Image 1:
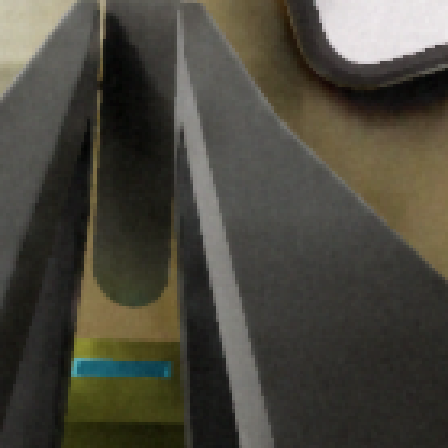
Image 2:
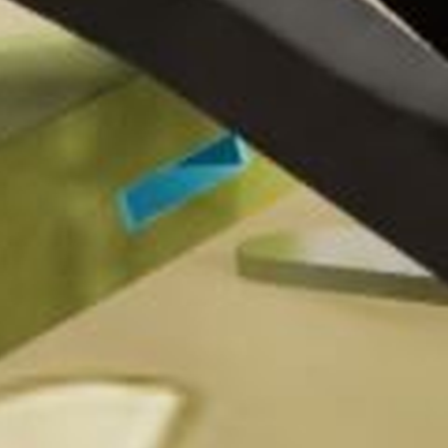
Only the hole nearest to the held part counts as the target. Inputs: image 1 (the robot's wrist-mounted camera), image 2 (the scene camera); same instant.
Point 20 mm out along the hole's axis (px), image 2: (417, 175)
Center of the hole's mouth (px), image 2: (184, 178)
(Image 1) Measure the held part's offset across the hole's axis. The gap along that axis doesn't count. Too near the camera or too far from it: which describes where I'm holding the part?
Too far from it.
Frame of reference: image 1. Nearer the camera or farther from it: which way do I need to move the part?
Nearer the camera.
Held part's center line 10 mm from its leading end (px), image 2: (375, 262)
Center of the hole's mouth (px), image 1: (122, 368)
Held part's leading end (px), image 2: (255, 249)
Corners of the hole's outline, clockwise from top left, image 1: (78, 359), (166, 361), (166, 377), (76, 375)
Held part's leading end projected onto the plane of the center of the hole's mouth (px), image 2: (199, 248)
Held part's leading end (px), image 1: (130, 303)
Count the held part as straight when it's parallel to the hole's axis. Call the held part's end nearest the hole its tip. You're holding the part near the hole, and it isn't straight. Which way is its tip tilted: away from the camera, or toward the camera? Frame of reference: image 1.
toward
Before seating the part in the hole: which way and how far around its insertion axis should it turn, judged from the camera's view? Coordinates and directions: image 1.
counterclockwise 12°
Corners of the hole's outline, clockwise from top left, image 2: (123, 192), (233, 131), (243, 165), (134, 226)
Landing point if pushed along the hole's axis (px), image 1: (128, 338)
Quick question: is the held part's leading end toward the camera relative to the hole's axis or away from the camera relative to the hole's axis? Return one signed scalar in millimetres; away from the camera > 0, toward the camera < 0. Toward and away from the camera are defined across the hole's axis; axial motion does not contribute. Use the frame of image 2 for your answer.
2
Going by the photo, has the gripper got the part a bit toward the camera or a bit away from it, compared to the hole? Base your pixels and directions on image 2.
A bit away from the camera, 2 mm.
